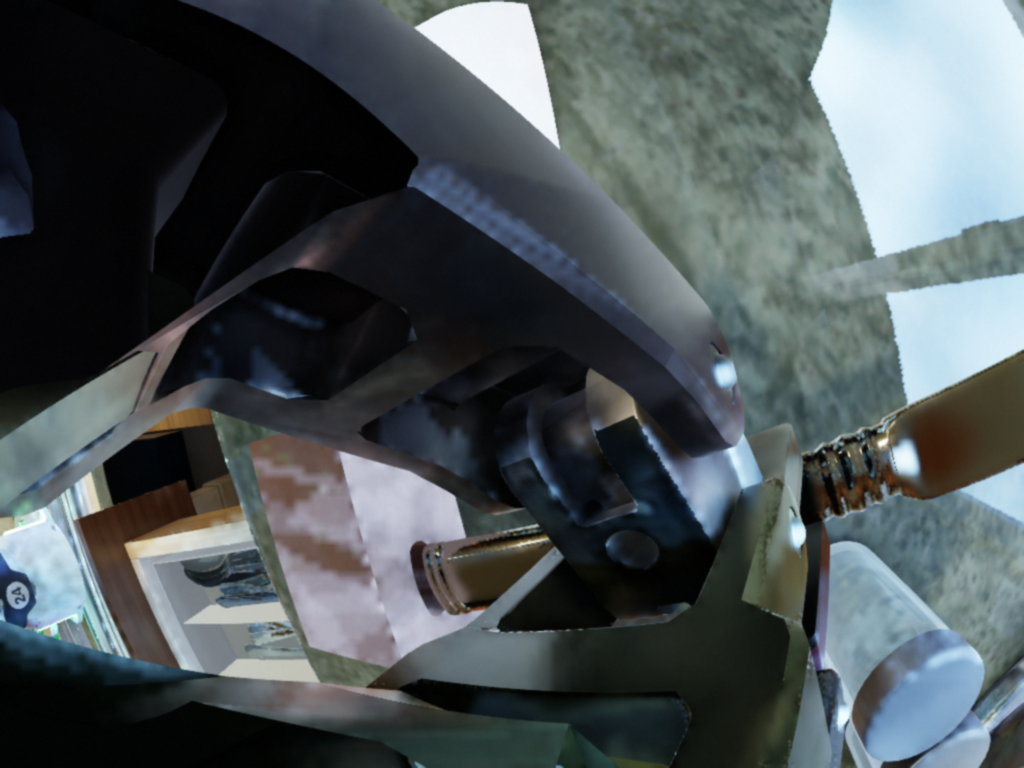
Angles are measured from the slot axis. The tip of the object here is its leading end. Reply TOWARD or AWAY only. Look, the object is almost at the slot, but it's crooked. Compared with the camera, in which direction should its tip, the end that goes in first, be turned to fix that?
TOWARD

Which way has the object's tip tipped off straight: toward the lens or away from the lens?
Away from the lens, by 3°.

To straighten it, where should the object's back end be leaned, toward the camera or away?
It should be leaned away from the camera.

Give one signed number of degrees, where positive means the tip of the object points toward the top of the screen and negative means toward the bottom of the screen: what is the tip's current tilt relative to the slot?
-7
